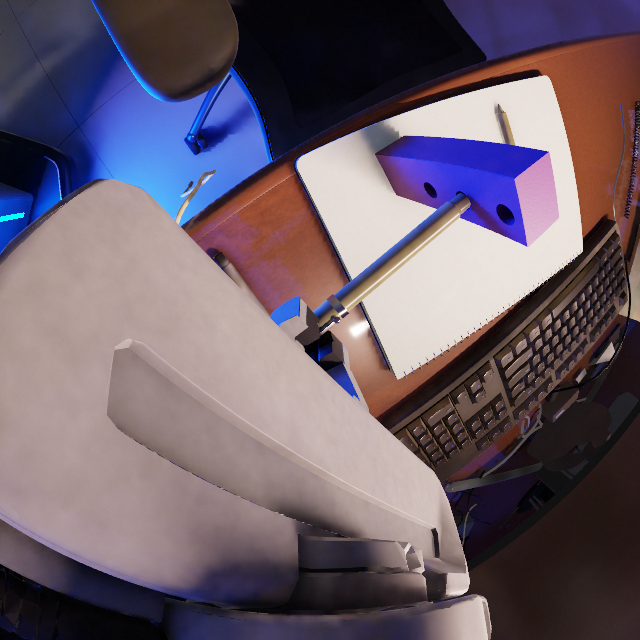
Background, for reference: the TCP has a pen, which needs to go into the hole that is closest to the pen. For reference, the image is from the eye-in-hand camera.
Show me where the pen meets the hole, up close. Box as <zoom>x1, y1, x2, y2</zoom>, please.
<zoom>400, 160, 500, 260</zoom>
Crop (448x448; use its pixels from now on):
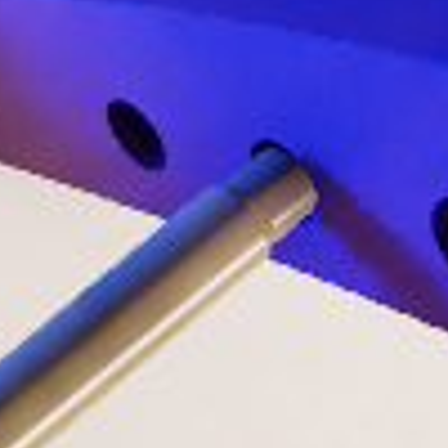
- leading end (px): (291, 177)
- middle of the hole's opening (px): (285, 181)
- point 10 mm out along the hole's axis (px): (229, 222)
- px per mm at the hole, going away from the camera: 4.0
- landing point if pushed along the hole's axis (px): (299, 171)
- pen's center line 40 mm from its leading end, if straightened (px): (44, 362)
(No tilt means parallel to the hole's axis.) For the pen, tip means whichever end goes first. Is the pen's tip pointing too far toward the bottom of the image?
No
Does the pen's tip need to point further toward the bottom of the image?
Yes
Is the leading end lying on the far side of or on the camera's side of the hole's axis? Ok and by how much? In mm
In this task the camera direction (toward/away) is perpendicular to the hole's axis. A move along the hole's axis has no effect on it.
camera's side, 4 mm
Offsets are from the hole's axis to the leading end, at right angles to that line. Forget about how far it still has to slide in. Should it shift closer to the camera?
No
